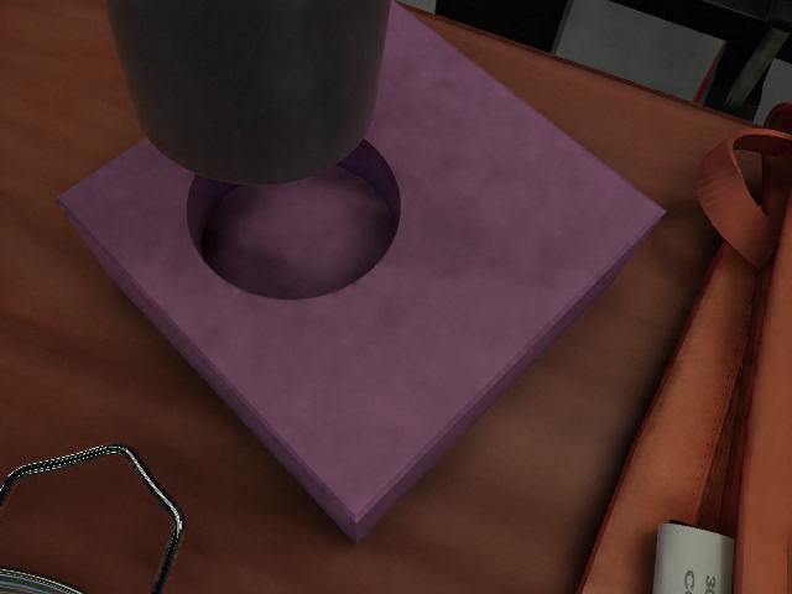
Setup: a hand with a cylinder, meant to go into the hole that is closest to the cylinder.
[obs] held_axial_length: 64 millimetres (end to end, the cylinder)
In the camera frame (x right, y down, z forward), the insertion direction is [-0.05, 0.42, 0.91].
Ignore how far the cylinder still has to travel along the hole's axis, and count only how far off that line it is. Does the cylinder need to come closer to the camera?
Yes.
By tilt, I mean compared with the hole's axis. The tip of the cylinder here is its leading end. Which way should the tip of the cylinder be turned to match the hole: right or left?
Right
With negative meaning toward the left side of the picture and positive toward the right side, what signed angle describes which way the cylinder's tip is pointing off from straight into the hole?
-5°
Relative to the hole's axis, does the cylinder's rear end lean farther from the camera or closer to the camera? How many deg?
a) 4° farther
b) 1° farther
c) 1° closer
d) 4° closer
a
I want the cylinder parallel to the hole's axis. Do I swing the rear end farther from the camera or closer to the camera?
closer
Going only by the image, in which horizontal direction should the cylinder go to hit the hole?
Rightward
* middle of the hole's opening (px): (294, 203)
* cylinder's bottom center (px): (256, 92)
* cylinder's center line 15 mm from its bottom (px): (252, 23)
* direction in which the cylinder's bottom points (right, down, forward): [-0.13, 0.49, 0.86]
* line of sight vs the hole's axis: 33°
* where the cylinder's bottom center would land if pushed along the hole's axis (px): (271, 172)
